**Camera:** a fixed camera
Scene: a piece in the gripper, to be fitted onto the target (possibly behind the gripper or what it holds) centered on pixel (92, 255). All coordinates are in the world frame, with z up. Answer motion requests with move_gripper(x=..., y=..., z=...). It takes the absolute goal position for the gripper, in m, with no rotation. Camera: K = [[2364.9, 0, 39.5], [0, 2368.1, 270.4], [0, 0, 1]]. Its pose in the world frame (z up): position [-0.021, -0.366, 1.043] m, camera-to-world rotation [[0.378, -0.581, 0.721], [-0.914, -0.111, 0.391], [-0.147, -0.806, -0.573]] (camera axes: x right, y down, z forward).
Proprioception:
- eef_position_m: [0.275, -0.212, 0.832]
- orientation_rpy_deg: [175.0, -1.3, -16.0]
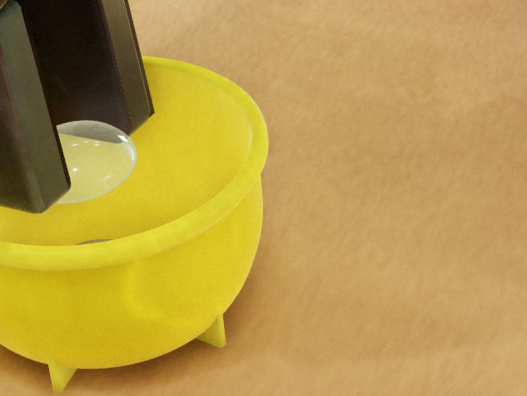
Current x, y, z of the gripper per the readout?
[0.275, -0.212, 0.832]
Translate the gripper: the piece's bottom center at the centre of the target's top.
move_gripper(x=0.275, y=-0.212, z=0.816)
